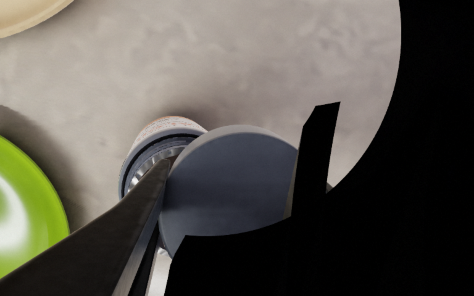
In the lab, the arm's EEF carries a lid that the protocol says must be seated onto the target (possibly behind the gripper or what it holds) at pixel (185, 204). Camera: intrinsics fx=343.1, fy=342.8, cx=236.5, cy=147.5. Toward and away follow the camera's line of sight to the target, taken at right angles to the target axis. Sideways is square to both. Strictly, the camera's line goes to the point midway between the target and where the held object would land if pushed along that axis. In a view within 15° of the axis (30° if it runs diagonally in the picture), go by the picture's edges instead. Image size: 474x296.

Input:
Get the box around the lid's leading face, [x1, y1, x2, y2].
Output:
[164, 124, 311, 265]
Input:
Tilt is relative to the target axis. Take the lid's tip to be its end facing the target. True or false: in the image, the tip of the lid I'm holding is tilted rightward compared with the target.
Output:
True
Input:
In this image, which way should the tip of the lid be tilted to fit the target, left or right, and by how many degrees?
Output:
Left, 8 degrees
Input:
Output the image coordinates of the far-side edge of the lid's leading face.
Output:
(268,258)
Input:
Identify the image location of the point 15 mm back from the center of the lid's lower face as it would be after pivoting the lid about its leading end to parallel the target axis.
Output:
(251,212)
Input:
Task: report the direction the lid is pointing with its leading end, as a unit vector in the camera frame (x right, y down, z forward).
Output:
[-0.09, -0.17, 0.98]
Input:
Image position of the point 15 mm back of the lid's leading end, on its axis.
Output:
(244,214)
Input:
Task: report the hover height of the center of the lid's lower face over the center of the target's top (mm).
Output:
10.4 mm
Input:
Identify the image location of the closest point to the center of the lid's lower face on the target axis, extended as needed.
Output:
(188,214)
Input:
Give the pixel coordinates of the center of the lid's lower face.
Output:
(239,197)
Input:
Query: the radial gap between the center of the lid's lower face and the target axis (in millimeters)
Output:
17.7 mm
